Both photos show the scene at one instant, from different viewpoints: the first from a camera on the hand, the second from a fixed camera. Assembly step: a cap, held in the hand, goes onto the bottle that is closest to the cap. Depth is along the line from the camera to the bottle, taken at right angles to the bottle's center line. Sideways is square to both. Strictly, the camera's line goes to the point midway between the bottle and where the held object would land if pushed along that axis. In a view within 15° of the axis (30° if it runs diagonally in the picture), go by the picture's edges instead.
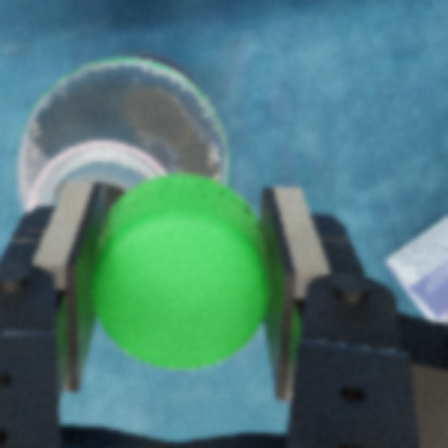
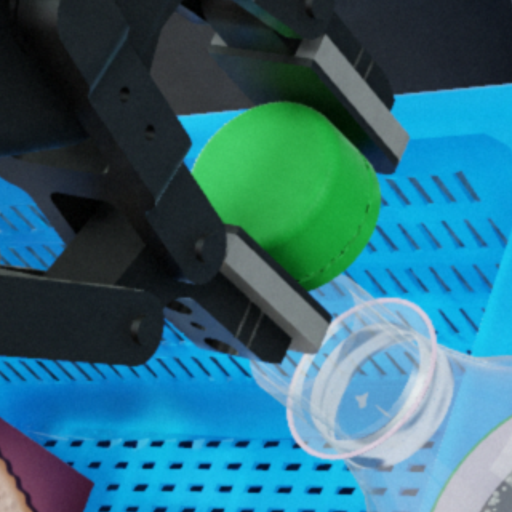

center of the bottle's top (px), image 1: (96, 236)
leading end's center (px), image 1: (181, 251)
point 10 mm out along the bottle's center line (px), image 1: (91, 249)
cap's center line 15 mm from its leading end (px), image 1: (179, 291)
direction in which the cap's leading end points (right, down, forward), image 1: [0.06, -0.33, 0.94]
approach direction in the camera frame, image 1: [0.03, -0.14, 0.99]
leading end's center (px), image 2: (303, 218)
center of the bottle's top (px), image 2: (305, 332)
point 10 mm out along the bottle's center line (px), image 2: (271, 305)
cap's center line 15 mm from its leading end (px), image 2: (263, 177)
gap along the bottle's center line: 11.3 mm
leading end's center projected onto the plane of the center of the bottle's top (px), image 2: (341, 251)
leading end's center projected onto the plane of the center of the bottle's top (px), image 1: (181, 236)

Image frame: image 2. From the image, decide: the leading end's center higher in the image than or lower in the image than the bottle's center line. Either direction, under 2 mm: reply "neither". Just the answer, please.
higher

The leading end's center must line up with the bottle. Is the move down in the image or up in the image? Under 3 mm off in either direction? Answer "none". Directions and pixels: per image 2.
down

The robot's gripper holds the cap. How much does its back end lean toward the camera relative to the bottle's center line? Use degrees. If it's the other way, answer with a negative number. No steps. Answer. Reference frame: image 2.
10.6

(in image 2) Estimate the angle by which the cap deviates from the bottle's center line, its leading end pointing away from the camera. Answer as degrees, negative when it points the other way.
10.6

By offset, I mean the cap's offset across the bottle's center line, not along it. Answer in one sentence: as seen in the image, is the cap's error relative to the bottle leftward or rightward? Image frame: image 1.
Its error is rightward.
